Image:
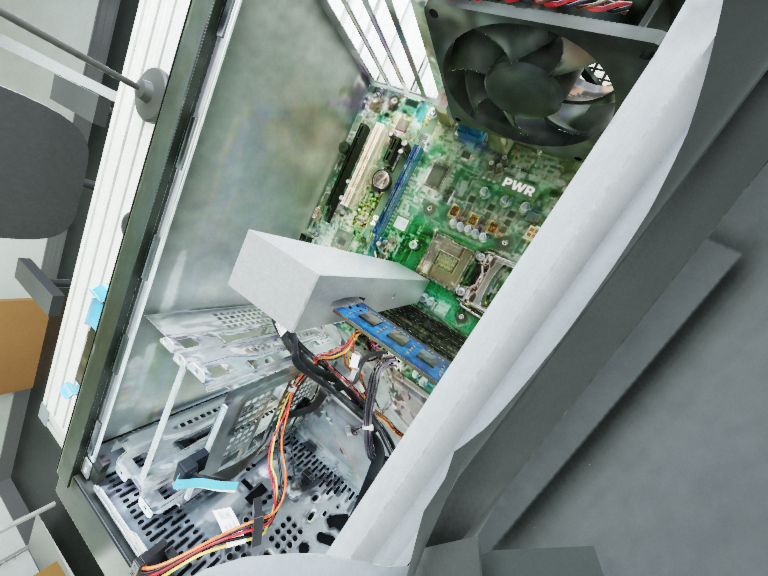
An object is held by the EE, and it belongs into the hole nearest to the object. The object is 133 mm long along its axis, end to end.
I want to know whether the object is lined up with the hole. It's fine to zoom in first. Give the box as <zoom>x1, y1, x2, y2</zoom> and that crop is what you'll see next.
<zoom>290, 230, 490, 430</zoom>
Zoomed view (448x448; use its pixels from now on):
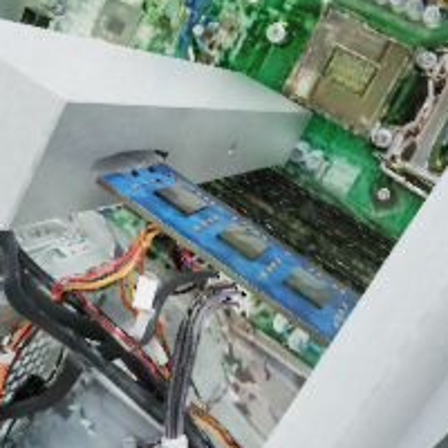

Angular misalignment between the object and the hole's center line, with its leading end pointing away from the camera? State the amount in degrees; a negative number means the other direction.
-3

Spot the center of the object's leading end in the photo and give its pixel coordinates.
(133, 171)

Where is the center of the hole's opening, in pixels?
(133, 160)

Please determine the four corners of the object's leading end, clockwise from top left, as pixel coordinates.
(98, 176), (164, 163), (161, 167), (95, 182)

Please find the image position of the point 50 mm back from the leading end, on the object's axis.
(340, 315)

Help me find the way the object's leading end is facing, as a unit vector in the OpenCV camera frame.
[-0.81, -0.52, 0.27]

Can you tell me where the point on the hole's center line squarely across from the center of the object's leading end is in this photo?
(139, 163)

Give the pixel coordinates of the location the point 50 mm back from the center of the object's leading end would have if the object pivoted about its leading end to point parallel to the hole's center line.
(343, 311)

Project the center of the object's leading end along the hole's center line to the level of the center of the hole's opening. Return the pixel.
(128, 168)
